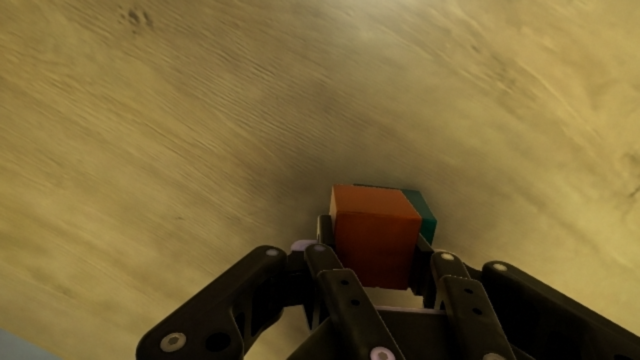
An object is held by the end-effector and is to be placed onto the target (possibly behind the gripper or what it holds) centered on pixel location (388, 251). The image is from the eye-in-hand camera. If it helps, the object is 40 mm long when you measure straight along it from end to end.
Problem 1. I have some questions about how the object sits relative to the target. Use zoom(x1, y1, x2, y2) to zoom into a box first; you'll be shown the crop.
zoom(260, 90, 530, 360)
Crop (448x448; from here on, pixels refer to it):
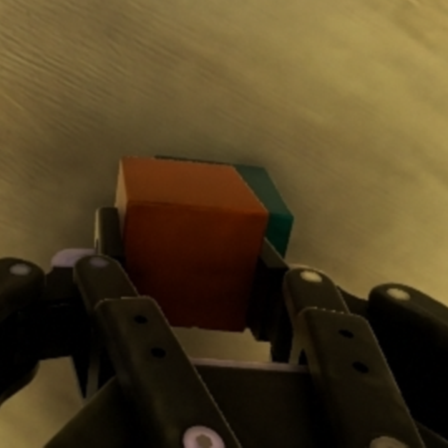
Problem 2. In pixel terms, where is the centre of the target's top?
(213,268)
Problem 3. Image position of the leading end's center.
(169,211)
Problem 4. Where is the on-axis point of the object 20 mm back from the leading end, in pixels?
(177,237)
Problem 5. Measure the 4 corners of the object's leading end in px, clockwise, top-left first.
(120,154), (233,164), (215,264), (109,255)
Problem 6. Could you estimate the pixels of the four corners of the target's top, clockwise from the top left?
(155,199), (296,216), (267,332), (139,315)
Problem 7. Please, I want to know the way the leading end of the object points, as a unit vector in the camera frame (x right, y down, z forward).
[0.00, -0.29, 0.96]
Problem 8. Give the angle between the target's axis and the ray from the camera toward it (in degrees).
32
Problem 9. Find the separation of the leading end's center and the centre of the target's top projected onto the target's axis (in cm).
0.5
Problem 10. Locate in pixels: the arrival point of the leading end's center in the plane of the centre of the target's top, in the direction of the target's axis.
(168,205)
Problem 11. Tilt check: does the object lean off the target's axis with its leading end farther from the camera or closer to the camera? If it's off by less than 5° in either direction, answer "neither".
neither
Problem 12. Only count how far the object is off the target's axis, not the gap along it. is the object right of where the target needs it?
no
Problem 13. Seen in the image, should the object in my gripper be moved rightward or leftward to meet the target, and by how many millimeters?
Rightward, 12 mm
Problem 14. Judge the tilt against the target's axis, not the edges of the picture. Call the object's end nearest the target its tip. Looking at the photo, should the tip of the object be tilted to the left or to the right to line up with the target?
To the right.
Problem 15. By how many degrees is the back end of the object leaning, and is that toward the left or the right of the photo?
5°, toward the right.
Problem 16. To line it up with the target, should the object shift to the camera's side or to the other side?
the other side
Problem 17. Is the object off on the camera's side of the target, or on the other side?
the camera's side
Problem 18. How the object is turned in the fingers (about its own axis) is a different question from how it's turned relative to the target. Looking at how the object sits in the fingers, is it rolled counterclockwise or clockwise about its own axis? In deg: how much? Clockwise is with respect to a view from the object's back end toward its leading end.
1° clockwise
